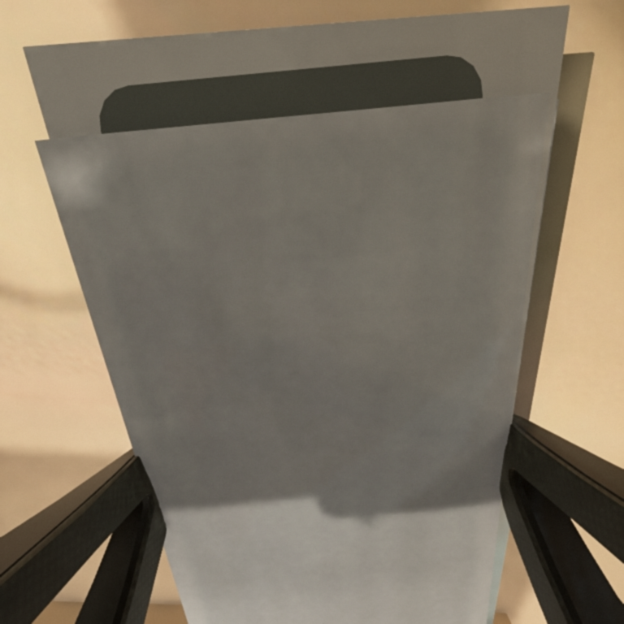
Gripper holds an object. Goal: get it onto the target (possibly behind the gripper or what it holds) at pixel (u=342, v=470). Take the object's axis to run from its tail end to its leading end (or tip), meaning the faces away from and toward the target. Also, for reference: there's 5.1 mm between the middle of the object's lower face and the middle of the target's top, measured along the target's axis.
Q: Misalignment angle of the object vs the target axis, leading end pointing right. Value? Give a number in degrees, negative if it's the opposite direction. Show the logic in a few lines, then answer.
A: Leading end at [329, 474]
10 mm back along its center line: [332, 510]
If it were straight, that would be at [332, 510]
The difference has a component of 0.2 px right
At about 4.71 px/mm, that's 0.2 / 4.71 = 0.0 mm
Its tail end leans asin(0.0 / 10) = 0° that way
Final answer: 0

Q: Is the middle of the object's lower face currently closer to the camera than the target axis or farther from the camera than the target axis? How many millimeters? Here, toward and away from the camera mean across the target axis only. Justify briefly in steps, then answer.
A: Leading end at [329, 474], target at [342, 470]
Gap along the axis ≈ 5.1 mm
Pushed straight on, it lands at [327, 459]
Its miss has a component of 13.4 px closer to the camera
Scale that way ≈ 3.09 px/mm
Offset = 13.4 / 3.09 = 4.3 mm
Final answer: 4.3 mm closer

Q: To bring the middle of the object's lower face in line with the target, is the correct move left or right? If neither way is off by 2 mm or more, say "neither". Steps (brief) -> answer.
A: Leading end at [329, 474], target at [342, 470]
Gap along the axis ≈ 5.1 mm
Pushed straight on, it lands at [327, 459]
Its miss has a component of 13.7 px left
Scale that way ≈ 4.0 px/mm
Offset = 13.7 / 4.0 = 3.4 mm
Final answer: right

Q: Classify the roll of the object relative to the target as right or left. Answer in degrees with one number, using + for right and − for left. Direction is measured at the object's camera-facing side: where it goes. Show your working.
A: Across its leading end, its midline runs from [153, 489] to [504, 460]
Matched to the target, that would run from [153, 490] to [504, 459]
So it's rolled about 0°
Final answer: 0

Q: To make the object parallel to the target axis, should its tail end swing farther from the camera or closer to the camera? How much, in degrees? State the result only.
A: 1° farther
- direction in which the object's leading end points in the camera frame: [-0.03, -0.37, 0.93]
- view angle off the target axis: 45°
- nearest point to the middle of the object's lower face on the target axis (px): [345, 487]
